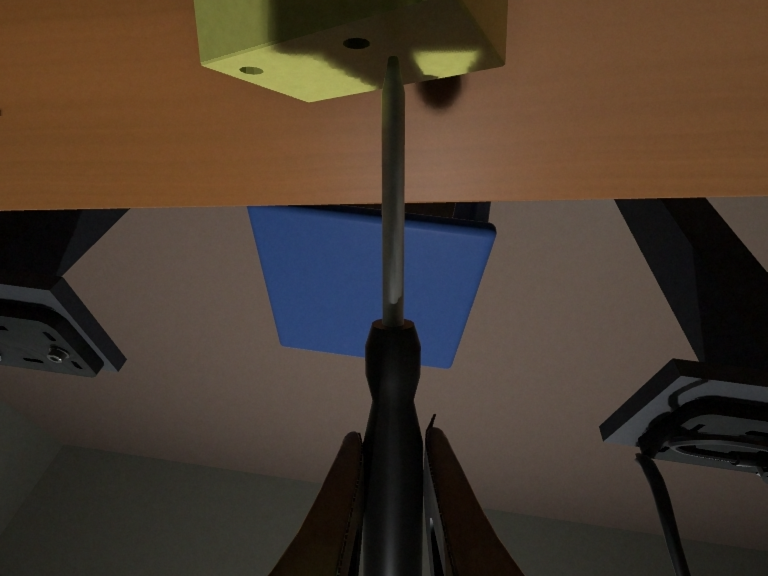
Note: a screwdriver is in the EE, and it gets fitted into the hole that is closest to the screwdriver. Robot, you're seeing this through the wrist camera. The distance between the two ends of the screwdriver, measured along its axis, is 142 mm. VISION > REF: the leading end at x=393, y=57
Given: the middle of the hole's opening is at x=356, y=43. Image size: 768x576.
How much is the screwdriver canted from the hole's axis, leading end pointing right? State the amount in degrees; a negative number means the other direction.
1
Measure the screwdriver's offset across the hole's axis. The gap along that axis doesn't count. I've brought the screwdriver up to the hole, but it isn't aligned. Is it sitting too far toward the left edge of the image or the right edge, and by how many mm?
The right edge, 7 mm
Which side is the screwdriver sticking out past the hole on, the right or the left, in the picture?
right
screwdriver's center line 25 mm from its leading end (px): x=393, y=185
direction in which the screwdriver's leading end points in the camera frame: [0.00, -0.98, -0.20]
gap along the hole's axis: 3 mm
